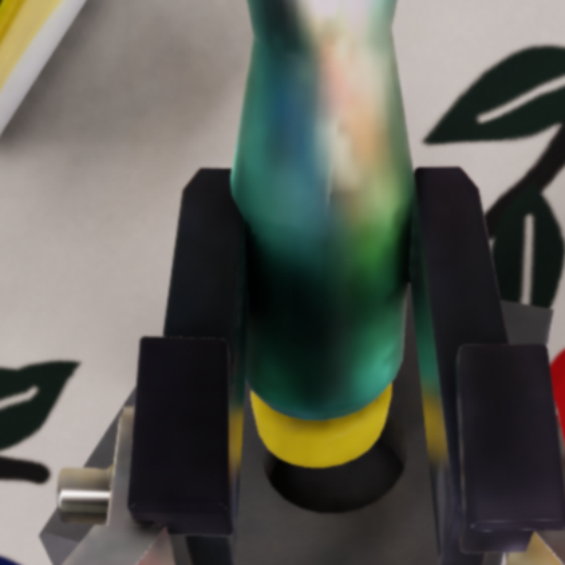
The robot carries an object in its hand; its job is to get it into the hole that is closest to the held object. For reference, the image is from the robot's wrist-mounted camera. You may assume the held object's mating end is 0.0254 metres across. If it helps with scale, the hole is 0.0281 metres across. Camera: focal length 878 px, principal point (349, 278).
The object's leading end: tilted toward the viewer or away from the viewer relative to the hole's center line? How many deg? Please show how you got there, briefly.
Leading end at (321, 427)
50 mm back along its center line: (306, 179)
If it were straight, that would be at (302, 208)
The difference has a component of 31.4 px away from the viewer
At about 4.01 px/mm, that's 31.4 / 4.01 = 7.8 mm
Its rear end leans asin(7.8 / 50) = 9° that way, so its leading end points toward the viewer
Answer: 9 degrees toward

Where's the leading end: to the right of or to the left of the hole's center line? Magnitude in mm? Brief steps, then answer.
Leading end at (321, 427), hole at (334, 449)
Gap along the axis ≈ 8.9 mm
Pushed straight in, it lands at (324, 457)
Its miss has a component of 11.2 px to the left
Scale that way ≈ 5.29 px/mm
Offset = 11.2 / 5.29 = 2.1 mm
Answer: 2.1 mm left

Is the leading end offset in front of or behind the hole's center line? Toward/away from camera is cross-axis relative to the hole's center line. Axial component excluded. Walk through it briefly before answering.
Leading end at (321, 427), hole at (334, 449)
Gap along the axis ≈ 8.9 mm
Pushed straight in, it lands at (324, 457)
Its miss has a component of 7.6 px toward the viewer
Scale that way ≈ 4.29 px/mm
Offset = 7.6 / 4.29 = 1.8 mm
Answer: in front

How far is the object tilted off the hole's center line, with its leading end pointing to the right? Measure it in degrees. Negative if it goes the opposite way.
-1

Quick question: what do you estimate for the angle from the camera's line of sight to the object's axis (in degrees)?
48

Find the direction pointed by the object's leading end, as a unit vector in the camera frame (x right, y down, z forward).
[0.03, 0.84, 0.54]

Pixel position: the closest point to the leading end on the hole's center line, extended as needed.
(332, 419)

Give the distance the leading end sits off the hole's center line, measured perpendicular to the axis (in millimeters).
2.8
